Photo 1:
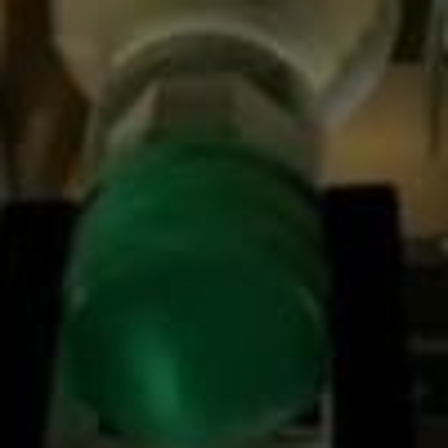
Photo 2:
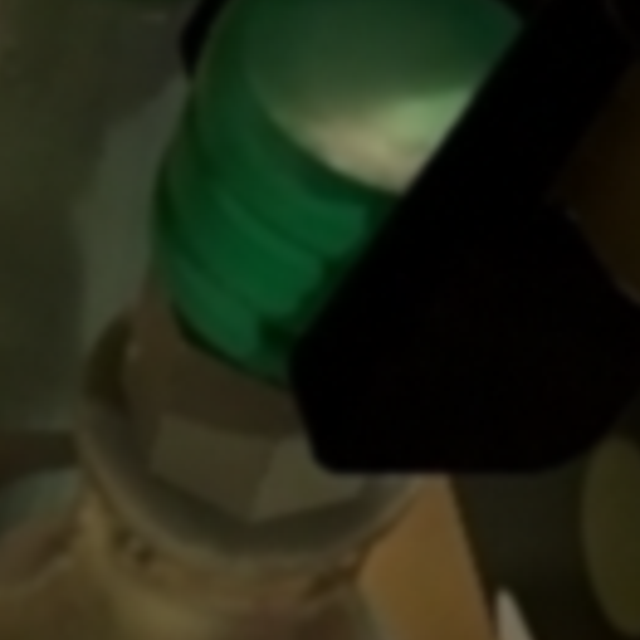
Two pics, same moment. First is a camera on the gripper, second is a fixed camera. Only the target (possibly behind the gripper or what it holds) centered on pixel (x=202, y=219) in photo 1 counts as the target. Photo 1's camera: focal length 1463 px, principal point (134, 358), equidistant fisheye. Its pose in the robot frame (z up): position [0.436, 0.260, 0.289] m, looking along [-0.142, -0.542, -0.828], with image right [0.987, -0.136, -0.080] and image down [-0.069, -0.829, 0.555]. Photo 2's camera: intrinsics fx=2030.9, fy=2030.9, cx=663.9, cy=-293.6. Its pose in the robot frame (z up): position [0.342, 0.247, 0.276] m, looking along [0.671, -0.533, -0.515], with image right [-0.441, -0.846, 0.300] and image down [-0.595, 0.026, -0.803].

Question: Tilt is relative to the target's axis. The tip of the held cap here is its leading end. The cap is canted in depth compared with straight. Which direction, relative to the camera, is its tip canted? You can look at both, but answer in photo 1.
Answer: Toward the camera
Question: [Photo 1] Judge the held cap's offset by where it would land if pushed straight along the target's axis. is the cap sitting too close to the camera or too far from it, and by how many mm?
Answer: too far from the camera, 2 mm
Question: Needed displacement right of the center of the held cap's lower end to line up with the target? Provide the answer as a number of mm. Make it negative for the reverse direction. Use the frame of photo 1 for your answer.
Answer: -1
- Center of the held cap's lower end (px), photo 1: (205, 242)
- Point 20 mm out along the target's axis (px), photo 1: (192, 331)
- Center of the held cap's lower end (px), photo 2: (328, 246)
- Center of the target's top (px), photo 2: (301, 269)
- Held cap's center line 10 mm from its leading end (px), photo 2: (370, 145)
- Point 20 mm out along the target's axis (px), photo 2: (366, 62)
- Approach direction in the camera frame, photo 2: [-0.30, 0.80, 0.51]
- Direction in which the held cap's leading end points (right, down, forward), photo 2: [-0.36, 0.80, 0.48]
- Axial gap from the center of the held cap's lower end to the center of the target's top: 2 mm
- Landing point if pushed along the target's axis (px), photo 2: (323, 262)
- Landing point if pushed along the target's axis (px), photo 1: (206, 234)
